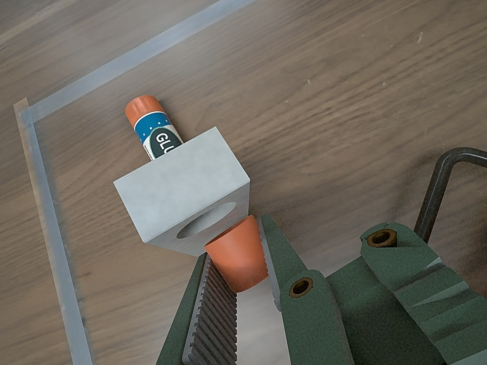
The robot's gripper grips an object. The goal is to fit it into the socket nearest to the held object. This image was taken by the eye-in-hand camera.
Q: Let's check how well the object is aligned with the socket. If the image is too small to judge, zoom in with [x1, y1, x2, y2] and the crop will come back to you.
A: [110, 150, 260, 300]
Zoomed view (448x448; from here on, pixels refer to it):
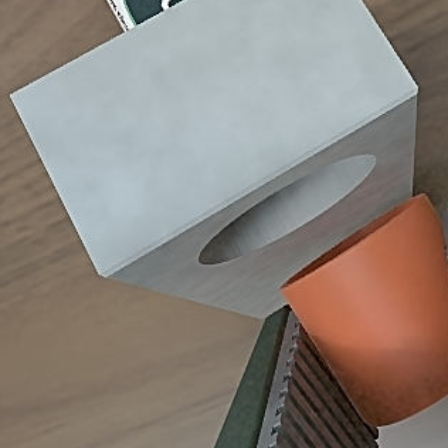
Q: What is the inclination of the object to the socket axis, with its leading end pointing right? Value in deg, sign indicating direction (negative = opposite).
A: -2
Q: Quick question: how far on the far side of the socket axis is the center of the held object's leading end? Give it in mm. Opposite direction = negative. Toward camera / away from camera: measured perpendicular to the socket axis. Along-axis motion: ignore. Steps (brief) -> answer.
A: Leading end at (352, 239), socket at (290, 210)
Gap along the axis ≈ 5.4 mm
Pushed straight in, it lands at (335, 210)
Its miss has a component of 23.2 px away from the camera
Scale that way ≈ 1.28 px/mm
Offset = 23.2 / 1.28 = 18.1 mm
Answer: 18.1
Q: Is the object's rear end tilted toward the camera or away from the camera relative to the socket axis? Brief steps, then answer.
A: If it were straight, the object would be seen about 82° from end-on
It's seen about 93° from end-on
Its rear end leans 93 - 82 = 11° away from the camera, so its leading end points toward the camera
Answer: away
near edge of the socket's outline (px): (276, 191)
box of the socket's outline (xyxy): [198, 154, 376, 264]
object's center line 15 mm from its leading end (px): (403, 319)
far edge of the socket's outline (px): (301, 225)
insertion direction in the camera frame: [-0.52, -0.81, 0.25]
